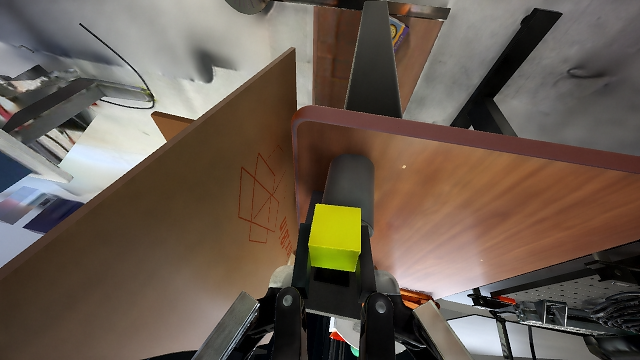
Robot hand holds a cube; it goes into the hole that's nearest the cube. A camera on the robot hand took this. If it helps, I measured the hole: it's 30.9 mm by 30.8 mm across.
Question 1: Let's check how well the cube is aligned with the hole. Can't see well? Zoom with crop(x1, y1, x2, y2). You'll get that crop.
crop(270, 200, 400, 330)
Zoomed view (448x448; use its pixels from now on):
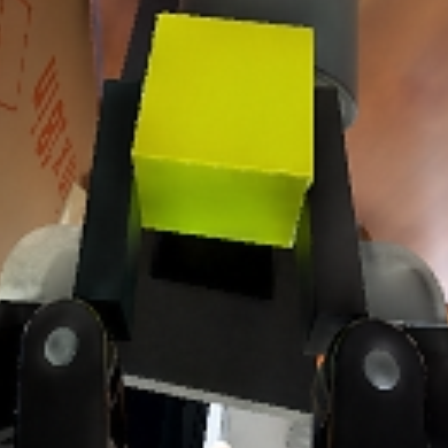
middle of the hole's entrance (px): (218, 223)
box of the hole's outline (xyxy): [147, 155, 283, 300]
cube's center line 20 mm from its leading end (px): (226, 116)
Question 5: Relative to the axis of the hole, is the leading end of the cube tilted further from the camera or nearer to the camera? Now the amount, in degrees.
5 degrees nearer
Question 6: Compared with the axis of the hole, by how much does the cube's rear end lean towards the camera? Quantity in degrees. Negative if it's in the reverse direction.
-5
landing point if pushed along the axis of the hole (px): (216, 234)
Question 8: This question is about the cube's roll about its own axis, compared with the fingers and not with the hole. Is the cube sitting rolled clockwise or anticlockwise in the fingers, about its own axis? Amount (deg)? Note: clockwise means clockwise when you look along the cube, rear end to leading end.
5 degrees clockwise
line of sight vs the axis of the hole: 16 degrees
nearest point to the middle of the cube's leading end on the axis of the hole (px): (224, 152)
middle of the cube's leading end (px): (222, 166)
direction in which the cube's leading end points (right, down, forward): [0.02, 0.69, 0.72]
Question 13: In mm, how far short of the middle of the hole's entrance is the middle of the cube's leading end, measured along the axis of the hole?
Unclear at this size: probably 31 to 52 mm. A closer look would settle it.
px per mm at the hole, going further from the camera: 4.0
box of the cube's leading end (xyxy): [139, 94, 295, 249]
